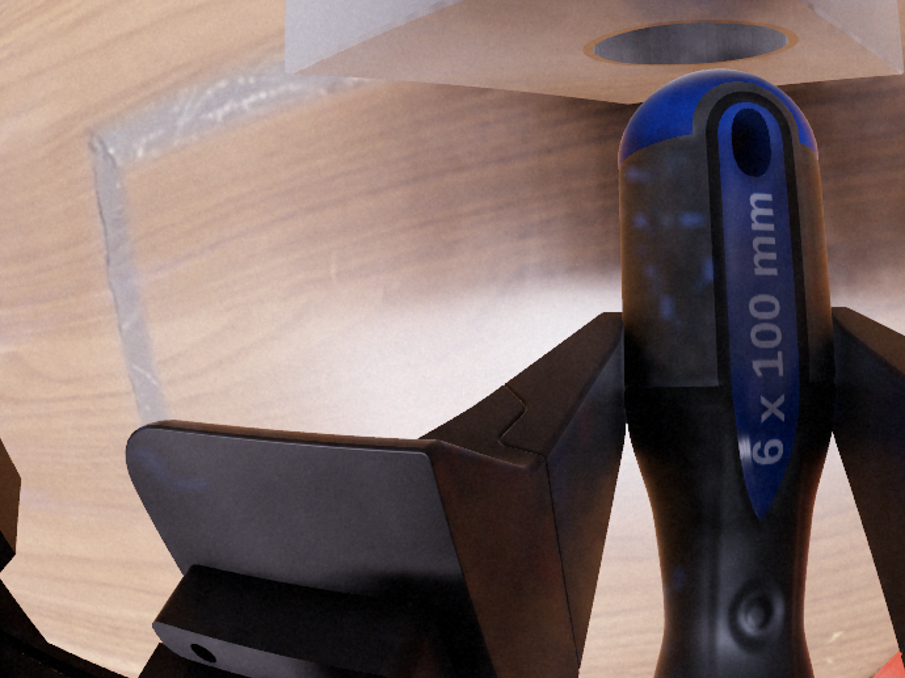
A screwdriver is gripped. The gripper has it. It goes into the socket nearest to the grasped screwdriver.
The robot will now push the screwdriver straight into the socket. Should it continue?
Not yet. Tilt the screwdriver's rear end 18° to the far side, pivoting on its leading end. Shift the screwdriver 3.5 mm left. Then slide it straight in.
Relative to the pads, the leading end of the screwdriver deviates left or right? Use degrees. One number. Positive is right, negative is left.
-1
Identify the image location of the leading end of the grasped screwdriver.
(713, 85)
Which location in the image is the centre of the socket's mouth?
(690, 46)
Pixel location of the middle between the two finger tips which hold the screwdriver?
(713, 340)
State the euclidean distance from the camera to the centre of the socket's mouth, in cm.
12.1 cm
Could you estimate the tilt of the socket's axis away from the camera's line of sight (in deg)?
78°
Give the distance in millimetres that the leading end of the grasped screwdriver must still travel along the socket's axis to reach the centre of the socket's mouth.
7.3 mm
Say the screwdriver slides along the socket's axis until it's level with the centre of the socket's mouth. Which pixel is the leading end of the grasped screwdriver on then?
(710, 45)
